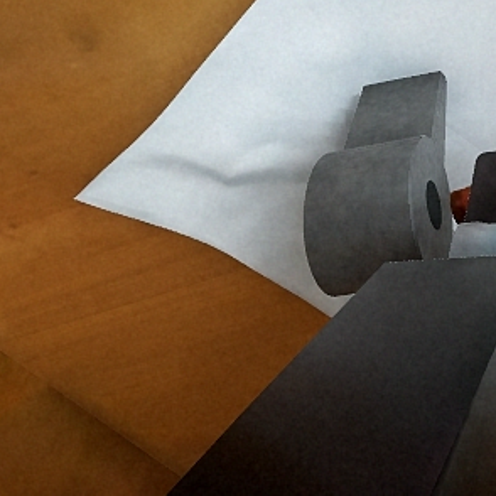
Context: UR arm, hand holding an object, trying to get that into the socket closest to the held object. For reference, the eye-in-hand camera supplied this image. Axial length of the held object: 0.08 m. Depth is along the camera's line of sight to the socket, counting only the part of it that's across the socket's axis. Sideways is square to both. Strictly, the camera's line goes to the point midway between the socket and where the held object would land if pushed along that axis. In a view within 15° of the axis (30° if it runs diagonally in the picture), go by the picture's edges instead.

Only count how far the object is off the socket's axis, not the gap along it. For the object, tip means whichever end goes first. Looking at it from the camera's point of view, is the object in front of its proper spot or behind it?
behind

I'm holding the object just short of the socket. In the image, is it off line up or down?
down

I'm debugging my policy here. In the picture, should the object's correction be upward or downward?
Upward

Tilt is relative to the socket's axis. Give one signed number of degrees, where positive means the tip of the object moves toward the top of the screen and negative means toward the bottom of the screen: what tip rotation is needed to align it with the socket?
4

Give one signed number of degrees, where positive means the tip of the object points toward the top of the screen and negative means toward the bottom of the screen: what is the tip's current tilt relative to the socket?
-4

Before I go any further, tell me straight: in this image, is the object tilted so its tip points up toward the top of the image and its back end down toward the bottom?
No
